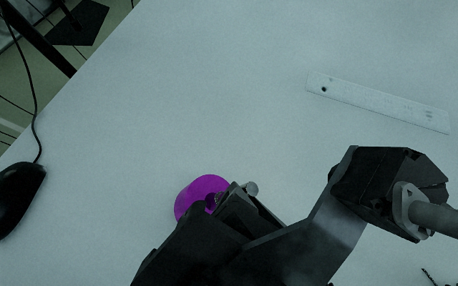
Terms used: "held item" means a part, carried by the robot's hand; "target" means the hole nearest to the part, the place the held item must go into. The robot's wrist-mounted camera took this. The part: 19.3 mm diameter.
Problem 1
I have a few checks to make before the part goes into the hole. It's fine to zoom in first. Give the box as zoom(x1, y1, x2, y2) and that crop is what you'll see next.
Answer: zoom(180, 150, 280, 250)
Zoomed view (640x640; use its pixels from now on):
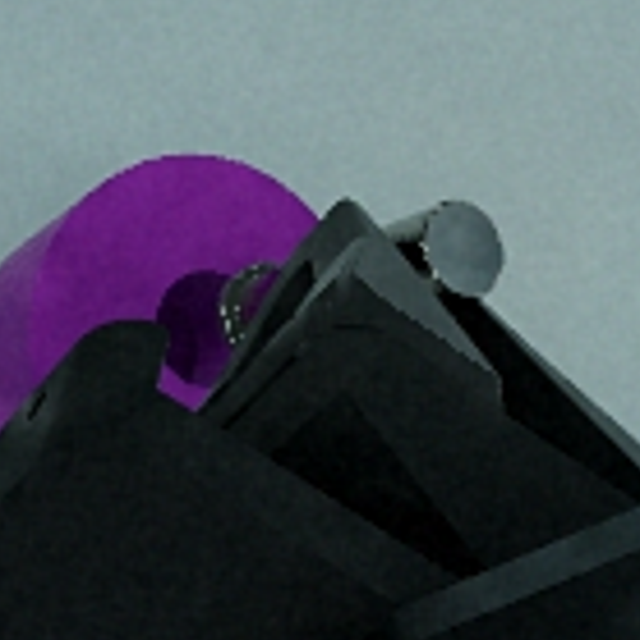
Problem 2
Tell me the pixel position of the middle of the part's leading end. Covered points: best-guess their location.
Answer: (263,317)
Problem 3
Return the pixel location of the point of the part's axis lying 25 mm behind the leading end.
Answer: (329,294)
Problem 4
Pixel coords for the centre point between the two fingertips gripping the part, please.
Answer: (367,254)
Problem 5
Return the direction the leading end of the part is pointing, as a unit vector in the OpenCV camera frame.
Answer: [-0.47, 0.40, 0.79]
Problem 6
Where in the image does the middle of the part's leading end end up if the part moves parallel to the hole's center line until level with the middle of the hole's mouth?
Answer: (218,333)
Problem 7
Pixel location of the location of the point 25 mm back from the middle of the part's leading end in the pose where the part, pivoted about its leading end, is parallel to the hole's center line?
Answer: (329,292)
